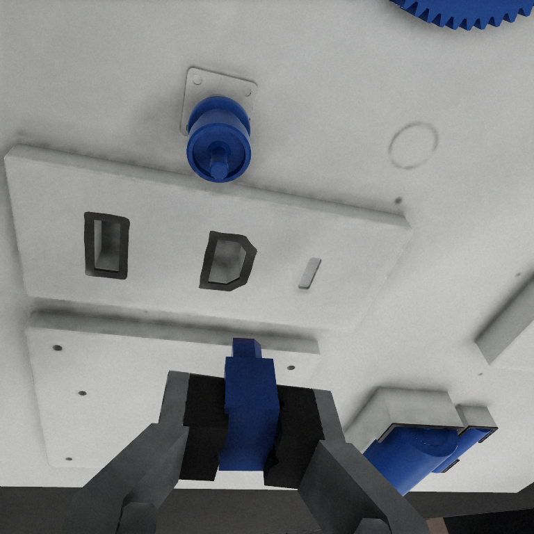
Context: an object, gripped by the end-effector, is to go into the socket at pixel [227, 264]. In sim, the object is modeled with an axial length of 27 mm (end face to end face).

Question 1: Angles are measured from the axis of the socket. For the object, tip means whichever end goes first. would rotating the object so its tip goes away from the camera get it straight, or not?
no
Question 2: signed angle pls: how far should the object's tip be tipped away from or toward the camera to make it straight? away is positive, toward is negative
-12°
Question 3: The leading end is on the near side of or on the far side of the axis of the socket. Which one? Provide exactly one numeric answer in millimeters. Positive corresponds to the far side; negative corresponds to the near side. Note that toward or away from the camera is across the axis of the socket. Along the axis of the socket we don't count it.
12.0
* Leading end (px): [244, 361]
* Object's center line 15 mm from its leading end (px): [246, 401]
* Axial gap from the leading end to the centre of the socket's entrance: 29.1 mm
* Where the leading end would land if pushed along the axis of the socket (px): [240, 290]
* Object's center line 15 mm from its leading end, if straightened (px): [246, 409]
